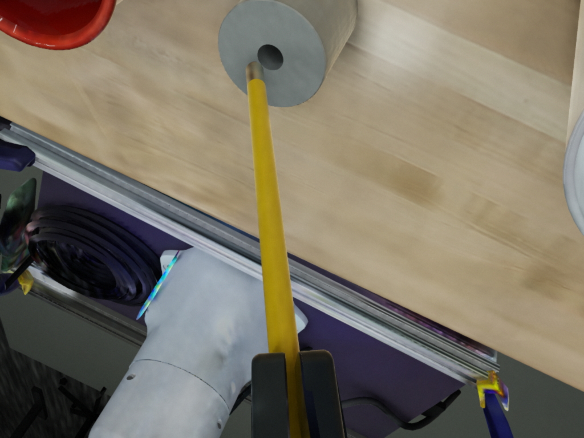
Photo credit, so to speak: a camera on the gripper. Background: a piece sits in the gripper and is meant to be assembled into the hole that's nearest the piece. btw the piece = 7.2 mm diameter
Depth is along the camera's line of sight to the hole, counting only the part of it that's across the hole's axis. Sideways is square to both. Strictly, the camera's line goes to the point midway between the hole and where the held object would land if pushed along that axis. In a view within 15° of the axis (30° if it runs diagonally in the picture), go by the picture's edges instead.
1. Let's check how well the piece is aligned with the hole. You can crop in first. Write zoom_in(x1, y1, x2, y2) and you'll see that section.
zoom_in(200, 0, 320, 120)
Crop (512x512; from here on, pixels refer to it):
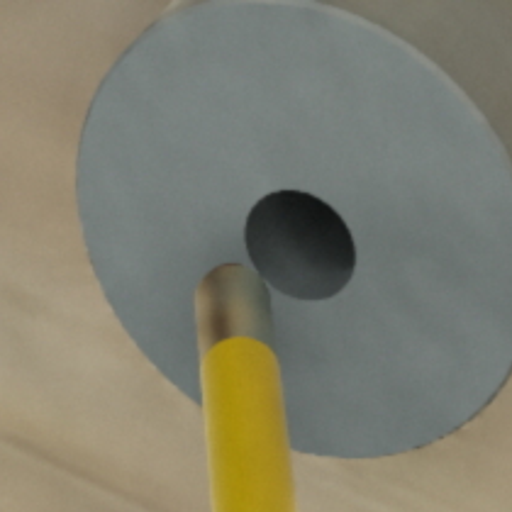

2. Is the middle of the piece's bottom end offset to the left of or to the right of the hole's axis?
left

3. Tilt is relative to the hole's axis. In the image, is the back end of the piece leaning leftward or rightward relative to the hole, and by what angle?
Rightward, 20°

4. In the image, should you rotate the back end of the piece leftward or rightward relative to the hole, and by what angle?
Leftward, 20°

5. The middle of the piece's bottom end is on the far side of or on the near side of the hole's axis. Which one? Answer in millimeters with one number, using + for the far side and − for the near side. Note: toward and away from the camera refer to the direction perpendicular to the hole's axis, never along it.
-0.6

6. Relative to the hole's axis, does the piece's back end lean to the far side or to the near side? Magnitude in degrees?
16° to the near side

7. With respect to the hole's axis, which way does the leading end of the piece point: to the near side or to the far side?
far side

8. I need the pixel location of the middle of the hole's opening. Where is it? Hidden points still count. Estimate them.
(299, 246)

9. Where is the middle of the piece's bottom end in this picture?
(231, 289)

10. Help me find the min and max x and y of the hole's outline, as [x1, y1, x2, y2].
[245, 190, 355, 300]

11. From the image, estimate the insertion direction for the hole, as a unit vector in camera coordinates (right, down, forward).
[0.33, -0.67, 0.66]

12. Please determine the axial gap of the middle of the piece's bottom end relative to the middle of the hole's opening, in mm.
13.2

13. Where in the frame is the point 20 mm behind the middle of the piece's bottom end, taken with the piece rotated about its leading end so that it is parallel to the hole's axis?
(146, 397)
